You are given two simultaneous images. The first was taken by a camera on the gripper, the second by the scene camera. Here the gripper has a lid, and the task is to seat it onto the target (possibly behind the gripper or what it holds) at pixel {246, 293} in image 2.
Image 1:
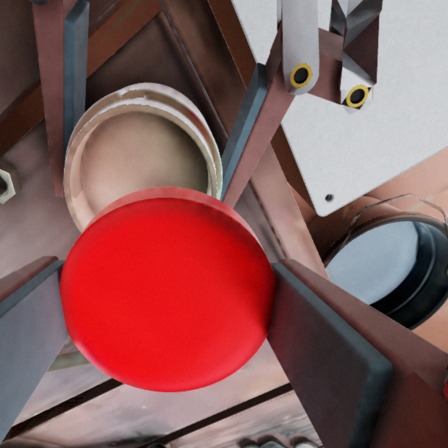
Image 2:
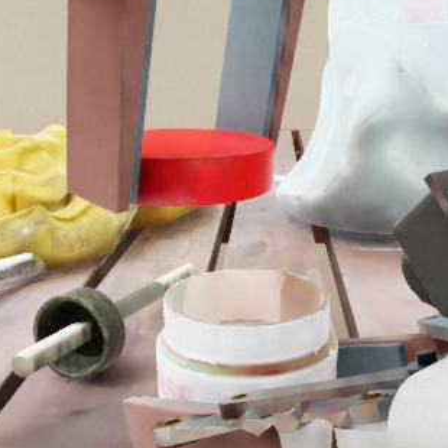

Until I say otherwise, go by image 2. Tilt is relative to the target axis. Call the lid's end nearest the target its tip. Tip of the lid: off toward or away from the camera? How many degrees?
Away, 2°
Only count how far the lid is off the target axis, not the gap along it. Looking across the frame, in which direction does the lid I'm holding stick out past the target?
To the left.
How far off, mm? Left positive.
19.1 mm
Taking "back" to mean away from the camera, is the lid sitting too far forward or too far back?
too far back
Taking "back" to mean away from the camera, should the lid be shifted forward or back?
forward
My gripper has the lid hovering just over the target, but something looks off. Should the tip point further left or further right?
Further right.
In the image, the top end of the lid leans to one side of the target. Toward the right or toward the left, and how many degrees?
Toward the right, 2°
